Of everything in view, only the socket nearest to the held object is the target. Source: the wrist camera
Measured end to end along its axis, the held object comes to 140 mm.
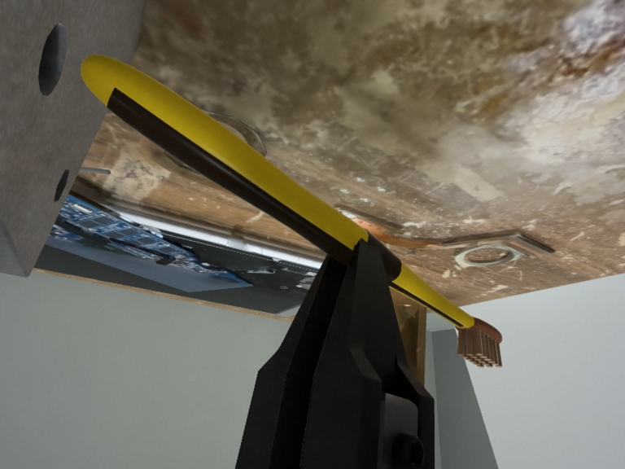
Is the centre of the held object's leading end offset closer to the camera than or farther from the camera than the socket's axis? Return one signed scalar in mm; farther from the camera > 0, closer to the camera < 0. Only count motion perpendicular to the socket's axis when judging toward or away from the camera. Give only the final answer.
2.5
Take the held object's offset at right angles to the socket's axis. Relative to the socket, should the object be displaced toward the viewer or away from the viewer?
Toward the viewer
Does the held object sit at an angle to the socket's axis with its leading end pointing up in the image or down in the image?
Up
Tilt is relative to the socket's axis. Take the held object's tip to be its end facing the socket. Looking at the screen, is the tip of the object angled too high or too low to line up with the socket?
Too high
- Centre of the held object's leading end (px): (84, 63)
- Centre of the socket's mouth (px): (53, 61)
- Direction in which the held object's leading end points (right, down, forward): [-0.74, -0.48, -0.47]
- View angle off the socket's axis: 76°
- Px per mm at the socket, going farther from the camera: 2.1
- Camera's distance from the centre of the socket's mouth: 7.1 cm
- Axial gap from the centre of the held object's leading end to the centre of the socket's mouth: 3.3 mm
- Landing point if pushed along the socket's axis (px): (61, 52)
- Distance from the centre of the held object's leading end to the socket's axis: 3.0 mm
